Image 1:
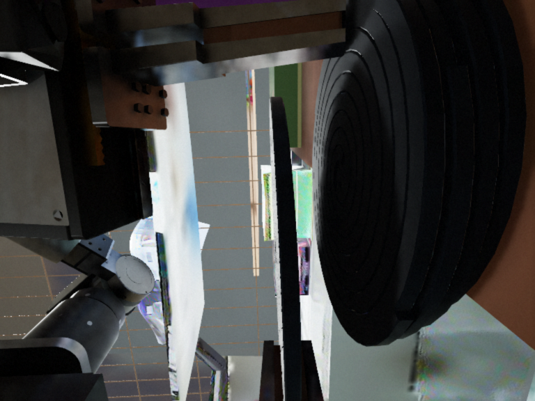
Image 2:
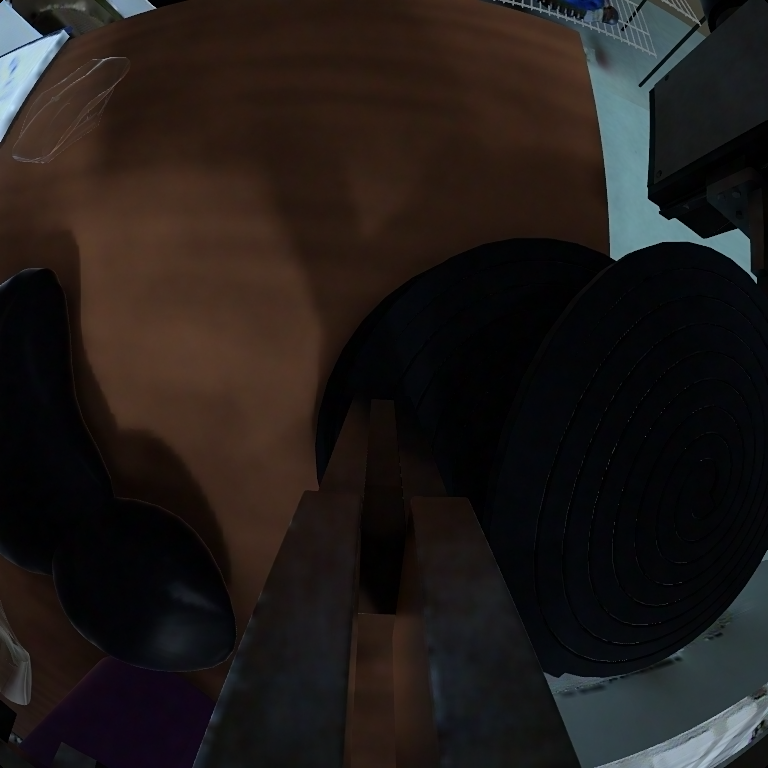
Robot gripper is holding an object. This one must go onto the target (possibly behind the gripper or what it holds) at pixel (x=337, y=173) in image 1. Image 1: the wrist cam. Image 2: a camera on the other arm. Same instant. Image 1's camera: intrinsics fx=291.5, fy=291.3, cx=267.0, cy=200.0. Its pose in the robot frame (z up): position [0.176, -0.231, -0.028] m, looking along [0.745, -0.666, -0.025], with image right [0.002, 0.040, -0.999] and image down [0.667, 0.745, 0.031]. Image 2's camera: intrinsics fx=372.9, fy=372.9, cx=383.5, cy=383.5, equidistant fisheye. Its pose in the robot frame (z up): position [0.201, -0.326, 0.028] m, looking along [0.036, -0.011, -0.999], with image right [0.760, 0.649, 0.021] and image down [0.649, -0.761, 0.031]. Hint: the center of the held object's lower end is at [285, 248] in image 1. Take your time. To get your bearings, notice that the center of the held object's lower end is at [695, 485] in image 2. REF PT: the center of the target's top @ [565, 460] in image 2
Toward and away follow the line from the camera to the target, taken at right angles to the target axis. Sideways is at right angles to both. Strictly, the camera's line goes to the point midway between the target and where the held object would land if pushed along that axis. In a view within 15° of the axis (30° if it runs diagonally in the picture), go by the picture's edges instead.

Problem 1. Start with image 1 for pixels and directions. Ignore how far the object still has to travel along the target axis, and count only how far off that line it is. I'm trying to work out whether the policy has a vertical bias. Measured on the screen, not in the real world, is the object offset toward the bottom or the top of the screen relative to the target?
Bottom
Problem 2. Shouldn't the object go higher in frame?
Yes
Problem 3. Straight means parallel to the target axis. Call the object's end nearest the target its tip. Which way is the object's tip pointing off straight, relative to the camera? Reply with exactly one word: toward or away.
toward
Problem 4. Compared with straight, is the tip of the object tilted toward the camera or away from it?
The tip is tilted 2° toward the camera.
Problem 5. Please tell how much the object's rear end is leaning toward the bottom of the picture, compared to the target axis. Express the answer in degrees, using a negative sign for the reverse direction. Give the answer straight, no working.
1
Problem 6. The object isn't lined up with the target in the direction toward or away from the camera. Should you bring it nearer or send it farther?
Nearer
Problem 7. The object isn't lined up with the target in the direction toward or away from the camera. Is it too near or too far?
Too far
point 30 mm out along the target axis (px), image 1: [259, 176]
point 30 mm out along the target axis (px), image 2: [634, 493]
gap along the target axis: 20.5 mm
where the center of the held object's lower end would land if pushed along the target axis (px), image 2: [648, 468]
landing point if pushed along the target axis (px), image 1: [334, 247]
